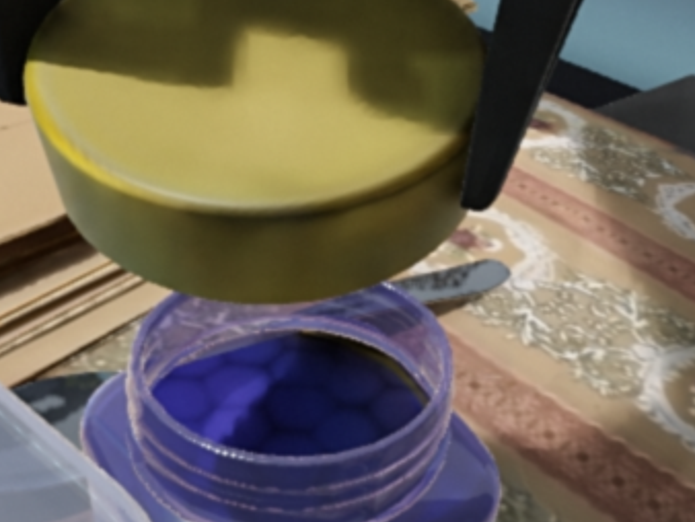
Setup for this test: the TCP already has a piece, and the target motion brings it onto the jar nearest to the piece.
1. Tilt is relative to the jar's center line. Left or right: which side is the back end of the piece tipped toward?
Left

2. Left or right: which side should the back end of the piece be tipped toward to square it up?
Right

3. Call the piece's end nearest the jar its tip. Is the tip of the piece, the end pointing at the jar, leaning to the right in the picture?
Yes

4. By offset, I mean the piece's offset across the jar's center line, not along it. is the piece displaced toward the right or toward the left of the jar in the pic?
toward the left

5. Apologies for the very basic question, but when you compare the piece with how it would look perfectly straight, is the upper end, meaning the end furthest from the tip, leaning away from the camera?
No

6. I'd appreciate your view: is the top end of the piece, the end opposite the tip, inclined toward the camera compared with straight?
Yes

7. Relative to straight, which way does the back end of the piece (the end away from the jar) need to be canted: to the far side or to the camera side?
Far side
